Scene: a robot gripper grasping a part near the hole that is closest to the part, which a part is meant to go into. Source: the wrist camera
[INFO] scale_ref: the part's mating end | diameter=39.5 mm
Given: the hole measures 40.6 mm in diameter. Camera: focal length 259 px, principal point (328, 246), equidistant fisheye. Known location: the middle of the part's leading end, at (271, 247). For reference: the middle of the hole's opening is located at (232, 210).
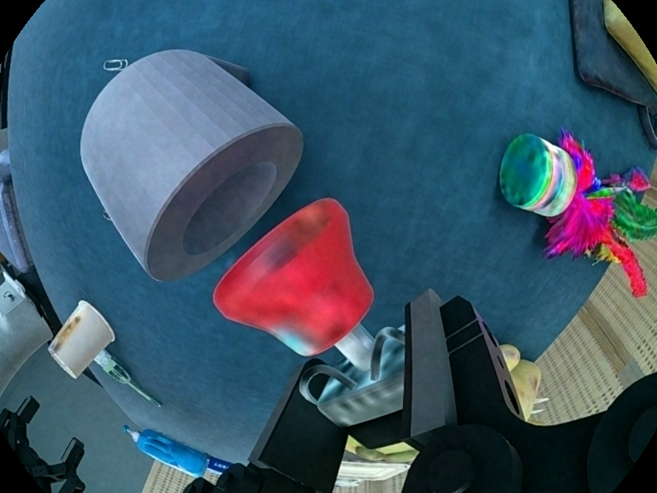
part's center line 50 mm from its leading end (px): (394, 384)
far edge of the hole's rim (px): (244, 223)
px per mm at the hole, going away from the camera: 1.1
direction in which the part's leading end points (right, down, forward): [-0.65, -0.76, 0.01]
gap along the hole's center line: 20.7 mm
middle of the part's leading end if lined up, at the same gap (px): (275, 255)
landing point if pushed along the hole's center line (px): (219, 193)

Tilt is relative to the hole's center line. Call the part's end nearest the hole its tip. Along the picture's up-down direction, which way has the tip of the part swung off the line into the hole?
Upward

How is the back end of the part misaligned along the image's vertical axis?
Tilted down

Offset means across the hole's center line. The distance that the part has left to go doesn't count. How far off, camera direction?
16.8 mm too close to the camera.

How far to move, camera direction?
16.8 mm away from the camera.
